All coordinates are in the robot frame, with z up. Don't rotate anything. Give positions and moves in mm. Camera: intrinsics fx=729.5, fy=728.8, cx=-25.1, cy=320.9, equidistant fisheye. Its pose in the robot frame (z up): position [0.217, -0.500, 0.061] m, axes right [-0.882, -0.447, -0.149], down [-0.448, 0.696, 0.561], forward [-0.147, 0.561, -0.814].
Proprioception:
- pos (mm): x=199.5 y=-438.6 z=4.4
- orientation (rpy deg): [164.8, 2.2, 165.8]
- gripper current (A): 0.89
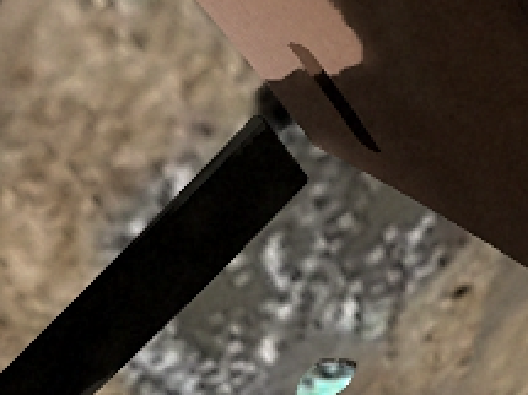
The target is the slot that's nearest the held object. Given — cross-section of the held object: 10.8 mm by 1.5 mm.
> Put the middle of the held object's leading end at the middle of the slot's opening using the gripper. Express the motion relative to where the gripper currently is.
x=-2.0 y=-7.1 z=-1.7
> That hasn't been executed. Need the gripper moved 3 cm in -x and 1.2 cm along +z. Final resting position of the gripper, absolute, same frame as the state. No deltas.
x=169.5 y=-438.6 z=16.4
